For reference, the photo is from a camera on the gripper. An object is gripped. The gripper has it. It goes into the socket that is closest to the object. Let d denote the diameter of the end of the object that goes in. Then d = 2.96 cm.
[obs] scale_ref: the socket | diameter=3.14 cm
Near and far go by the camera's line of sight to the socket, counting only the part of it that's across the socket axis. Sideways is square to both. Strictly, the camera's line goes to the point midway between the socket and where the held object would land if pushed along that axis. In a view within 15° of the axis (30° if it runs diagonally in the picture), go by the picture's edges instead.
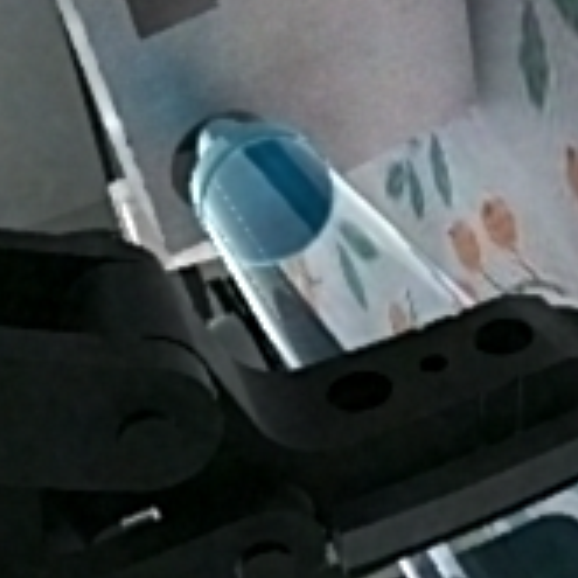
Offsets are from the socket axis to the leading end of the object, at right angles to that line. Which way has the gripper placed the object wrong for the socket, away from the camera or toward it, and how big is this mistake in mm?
Toward the camera, 8 mm.
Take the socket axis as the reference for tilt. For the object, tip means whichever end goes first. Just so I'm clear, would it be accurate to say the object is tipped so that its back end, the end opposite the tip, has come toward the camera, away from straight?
Yes
